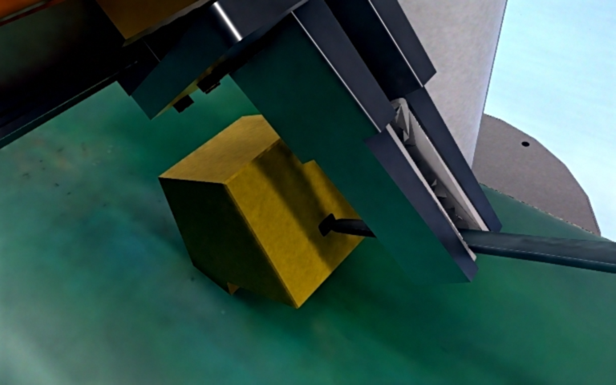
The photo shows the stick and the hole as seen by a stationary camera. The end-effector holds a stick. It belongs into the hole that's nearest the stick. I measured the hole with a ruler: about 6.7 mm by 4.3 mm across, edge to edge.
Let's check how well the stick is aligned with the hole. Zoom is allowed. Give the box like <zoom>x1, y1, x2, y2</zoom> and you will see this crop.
<zoom>280, 160, 380, 260</zoom>
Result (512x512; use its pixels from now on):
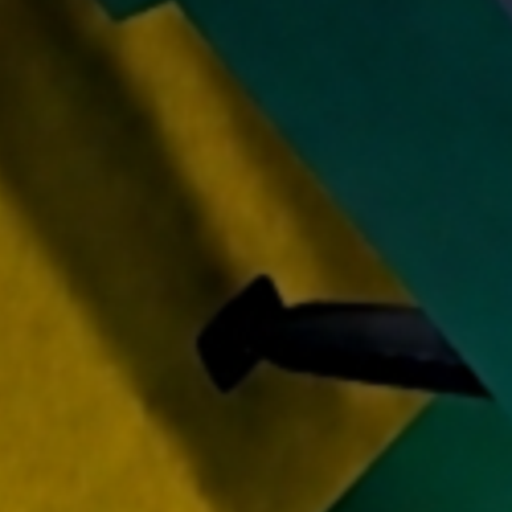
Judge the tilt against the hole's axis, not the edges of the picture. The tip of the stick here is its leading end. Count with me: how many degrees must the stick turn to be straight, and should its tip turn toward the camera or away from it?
4.7 degrees, away from the camera.
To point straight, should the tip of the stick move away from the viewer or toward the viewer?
away
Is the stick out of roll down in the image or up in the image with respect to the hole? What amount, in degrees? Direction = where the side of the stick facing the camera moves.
0.1 deg down
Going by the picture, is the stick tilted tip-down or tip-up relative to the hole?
tip-down
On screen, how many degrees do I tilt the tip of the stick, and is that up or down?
2.0°, up
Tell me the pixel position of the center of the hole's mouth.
[244, 332]
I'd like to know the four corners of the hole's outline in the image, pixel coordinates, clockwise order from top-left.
[191, 339], [266, 267], [295, 325], [222, 398]
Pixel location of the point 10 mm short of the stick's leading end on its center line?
[384, 347]
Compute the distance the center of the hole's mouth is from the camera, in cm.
14.5 cm
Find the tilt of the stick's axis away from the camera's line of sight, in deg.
47.8
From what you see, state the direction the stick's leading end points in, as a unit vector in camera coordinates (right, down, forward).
[-0.71, -0.04, 0.71]
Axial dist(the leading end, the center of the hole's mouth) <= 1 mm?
Yes
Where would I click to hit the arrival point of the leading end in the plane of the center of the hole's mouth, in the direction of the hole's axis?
[243, 330]
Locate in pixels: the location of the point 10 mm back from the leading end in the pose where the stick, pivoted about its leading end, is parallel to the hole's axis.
[373, 352]
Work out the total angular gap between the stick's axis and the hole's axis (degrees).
5.1
